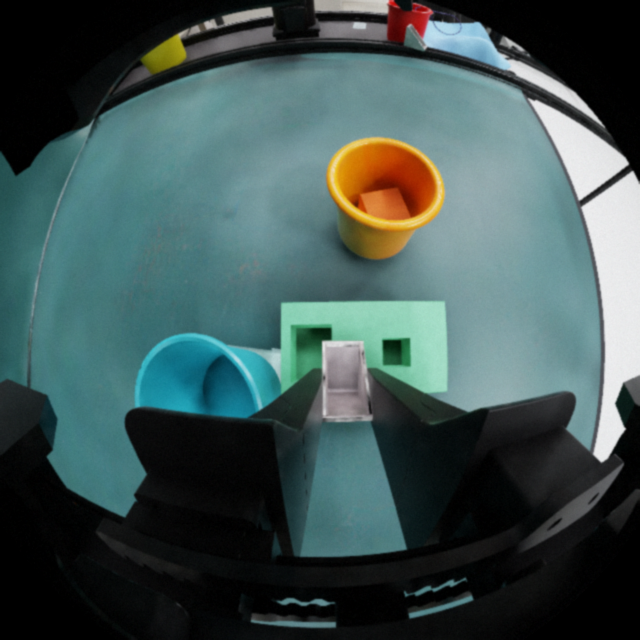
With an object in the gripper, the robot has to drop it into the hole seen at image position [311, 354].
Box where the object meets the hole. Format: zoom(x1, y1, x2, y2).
zoom(290, 320, 440, 470)
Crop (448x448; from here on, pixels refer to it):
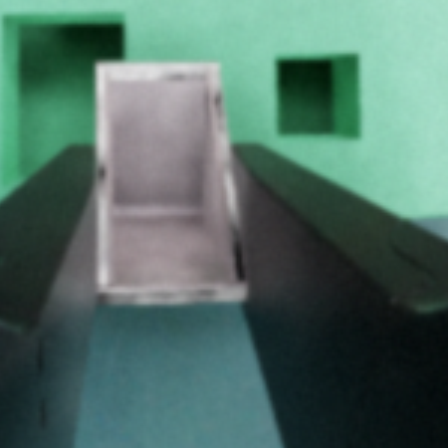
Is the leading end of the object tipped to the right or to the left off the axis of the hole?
left
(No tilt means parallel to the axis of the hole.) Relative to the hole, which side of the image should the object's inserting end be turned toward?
Right
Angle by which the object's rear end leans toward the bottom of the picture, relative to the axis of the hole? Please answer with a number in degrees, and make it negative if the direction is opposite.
9
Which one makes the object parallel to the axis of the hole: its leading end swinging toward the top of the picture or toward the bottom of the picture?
down
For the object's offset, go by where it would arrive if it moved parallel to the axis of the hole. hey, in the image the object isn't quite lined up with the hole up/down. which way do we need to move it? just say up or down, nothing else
up
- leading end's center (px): (155, 146)
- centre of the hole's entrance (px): (62, 101)
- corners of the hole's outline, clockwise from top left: (1, 14), (124, 12), (125, 189), (1, 188)
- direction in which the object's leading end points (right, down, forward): [0.01, -0.04, 1.00]
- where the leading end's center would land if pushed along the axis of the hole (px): (155, 144)
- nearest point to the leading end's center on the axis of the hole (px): (60, 101)
